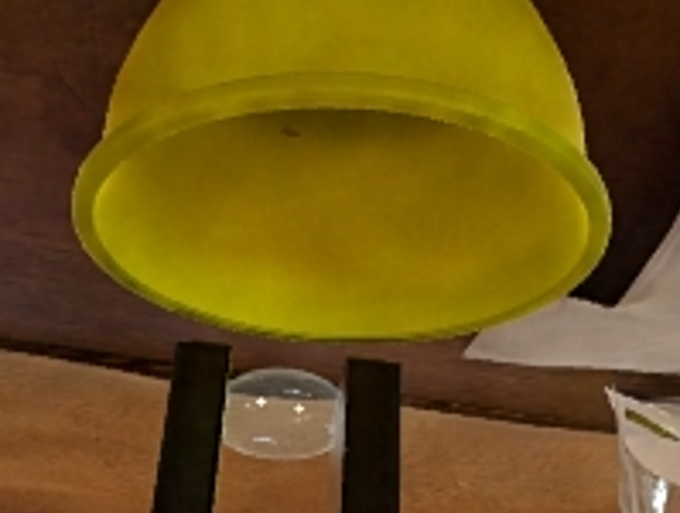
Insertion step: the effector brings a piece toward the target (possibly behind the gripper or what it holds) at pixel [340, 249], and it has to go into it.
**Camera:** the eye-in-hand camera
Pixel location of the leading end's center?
(282, 381)
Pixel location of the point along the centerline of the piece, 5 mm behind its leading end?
(280, 413)
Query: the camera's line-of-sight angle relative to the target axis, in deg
63
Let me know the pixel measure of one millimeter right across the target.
9.0
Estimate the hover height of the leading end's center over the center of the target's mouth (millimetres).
3.9
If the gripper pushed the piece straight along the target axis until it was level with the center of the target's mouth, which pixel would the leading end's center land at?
(283, 355)
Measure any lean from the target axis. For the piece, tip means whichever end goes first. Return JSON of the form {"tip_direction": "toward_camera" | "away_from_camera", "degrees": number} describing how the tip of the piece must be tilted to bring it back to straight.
{"tip_direction": "toward_camera", "degrees": 10}
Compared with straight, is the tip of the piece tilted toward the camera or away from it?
The tip is tilted 10° away from the camera.
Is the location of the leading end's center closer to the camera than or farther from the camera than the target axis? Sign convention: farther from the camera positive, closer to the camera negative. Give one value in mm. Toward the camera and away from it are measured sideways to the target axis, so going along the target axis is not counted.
34.2
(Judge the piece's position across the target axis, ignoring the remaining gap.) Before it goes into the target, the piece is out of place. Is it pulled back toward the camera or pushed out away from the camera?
Pushed out
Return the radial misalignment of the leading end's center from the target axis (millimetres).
34.8
